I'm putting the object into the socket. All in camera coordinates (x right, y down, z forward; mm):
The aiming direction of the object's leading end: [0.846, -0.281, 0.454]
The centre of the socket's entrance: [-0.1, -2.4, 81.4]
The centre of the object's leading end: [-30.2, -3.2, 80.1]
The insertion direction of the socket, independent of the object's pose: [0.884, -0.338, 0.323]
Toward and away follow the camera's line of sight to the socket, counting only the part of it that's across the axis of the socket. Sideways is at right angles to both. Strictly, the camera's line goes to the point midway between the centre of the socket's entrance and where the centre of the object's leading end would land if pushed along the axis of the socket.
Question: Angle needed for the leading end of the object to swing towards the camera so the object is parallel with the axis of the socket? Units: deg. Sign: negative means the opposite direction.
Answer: 8
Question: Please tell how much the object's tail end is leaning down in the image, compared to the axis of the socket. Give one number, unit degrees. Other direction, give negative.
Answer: -3
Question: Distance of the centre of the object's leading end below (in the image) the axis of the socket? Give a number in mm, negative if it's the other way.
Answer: -10.7
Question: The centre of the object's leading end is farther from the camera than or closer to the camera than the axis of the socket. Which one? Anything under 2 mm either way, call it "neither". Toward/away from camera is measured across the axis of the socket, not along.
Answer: farther
